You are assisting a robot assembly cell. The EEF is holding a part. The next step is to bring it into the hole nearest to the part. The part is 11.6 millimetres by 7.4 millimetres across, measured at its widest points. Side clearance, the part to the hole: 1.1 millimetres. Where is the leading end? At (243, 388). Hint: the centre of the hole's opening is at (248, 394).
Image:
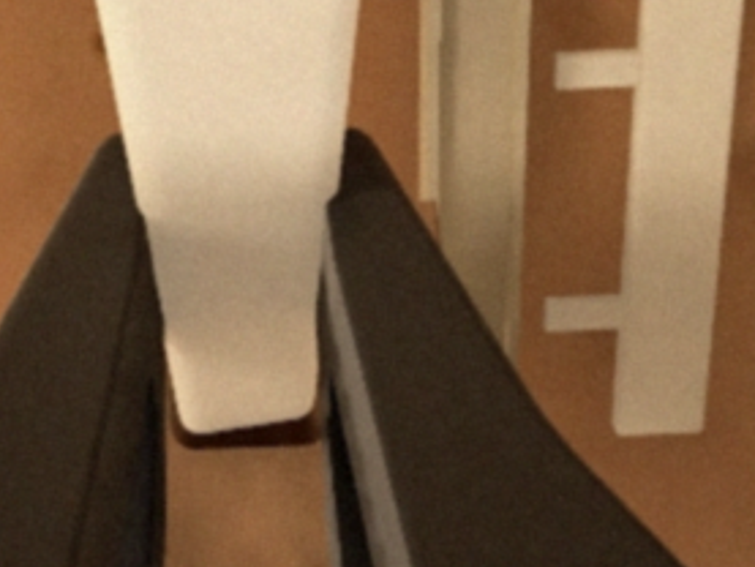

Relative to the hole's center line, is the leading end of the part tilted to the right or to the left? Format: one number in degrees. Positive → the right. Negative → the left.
0
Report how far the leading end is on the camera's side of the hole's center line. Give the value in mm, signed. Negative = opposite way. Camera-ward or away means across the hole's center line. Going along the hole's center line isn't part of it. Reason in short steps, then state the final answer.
Leading end at (243, 388), hole at (248, 394)
Gap along the axis ≈ 0.8 mm
Pushed straight in, it lands at (243, 391)
Its miss has a component of 3.2 px further from the camera
Scale that way ≈ 10.89 px/mm
Offset = 3.2 / 10.89 = 0.3 mm
=> -0.3
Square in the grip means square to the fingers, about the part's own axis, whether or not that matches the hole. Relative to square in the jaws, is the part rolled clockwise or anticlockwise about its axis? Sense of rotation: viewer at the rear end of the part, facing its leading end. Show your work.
Across its leading end, its midline runs from (177, 398) to (309, 377)
Square in the fingers, that would run from (177, 390) to (310, 386)
So it's rolled about 8° anticlockwise
=> anticlockwise
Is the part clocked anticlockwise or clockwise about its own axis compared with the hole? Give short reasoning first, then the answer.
Across its leading end, its midline runs from (177, 398) to (309, 377)
Matched to the hole, that would run from (177, 390) to (310, 386)
So it's rolled about 7° anticlockwise
=> anticlockwise
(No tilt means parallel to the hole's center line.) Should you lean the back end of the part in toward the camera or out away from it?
away
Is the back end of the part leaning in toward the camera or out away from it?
toward
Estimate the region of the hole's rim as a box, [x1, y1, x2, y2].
[169, 341, 331, 450]
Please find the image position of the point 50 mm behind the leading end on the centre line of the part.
(232, 166)
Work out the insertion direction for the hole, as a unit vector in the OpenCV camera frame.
[0.05, 0.55, 0.84]
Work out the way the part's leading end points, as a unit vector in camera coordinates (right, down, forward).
[0.04, 0.43, 0.90]
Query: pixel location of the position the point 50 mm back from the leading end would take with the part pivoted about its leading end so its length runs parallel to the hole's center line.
(224, 68)
